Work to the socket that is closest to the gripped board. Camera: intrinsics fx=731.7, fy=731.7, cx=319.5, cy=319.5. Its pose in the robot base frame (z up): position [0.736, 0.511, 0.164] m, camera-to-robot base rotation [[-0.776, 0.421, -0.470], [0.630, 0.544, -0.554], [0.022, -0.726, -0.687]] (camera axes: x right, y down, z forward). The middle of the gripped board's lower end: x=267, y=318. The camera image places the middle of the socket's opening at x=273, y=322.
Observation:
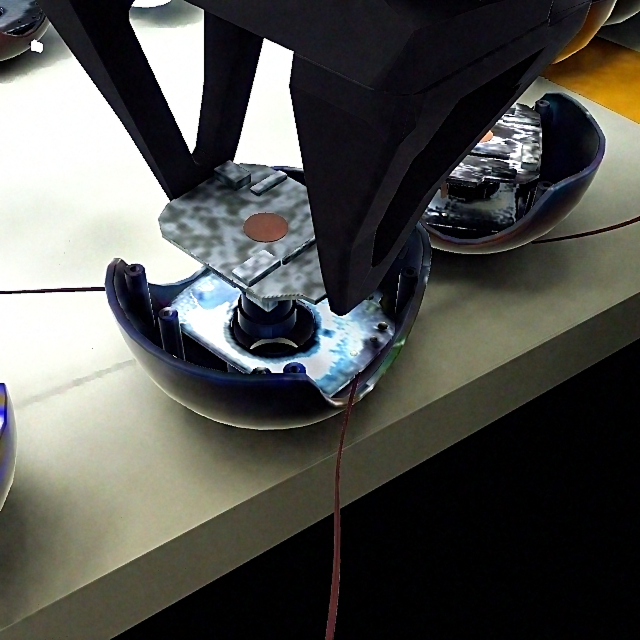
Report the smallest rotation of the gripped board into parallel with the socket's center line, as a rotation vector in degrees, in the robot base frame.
[4, -2, 0]

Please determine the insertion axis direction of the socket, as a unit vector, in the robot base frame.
[0.00, 0.00, -1.00]

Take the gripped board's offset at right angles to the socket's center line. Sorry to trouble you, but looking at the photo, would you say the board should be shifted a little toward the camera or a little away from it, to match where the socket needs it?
away

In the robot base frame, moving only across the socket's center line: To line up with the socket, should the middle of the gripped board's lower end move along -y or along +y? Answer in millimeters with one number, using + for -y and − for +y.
0.7

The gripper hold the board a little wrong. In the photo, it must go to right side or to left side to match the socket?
Right side

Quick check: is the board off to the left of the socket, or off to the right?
It's off to the left.

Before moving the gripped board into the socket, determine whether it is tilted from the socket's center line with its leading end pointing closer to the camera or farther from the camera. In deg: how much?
Farther, 4°

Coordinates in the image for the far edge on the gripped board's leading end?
x=266, y=298

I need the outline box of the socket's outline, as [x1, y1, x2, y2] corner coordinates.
[231, 294, 315, 352]

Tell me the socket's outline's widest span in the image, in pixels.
84 px

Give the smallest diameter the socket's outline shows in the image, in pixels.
57 px

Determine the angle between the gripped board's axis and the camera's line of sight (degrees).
43°

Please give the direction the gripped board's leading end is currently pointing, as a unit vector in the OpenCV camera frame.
[-0.04, 0.68, 0.74]

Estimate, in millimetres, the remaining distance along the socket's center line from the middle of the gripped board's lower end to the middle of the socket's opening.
3.2 mm

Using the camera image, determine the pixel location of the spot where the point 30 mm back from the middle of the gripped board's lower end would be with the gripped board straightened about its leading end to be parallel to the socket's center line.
x=264, y=232

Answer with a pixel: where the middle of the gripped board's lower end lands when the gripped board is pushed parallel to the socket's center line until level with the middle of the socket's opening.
x=267, y=327

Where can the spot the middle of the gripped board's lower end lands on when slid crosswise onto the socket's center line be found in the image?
x=273, y=313
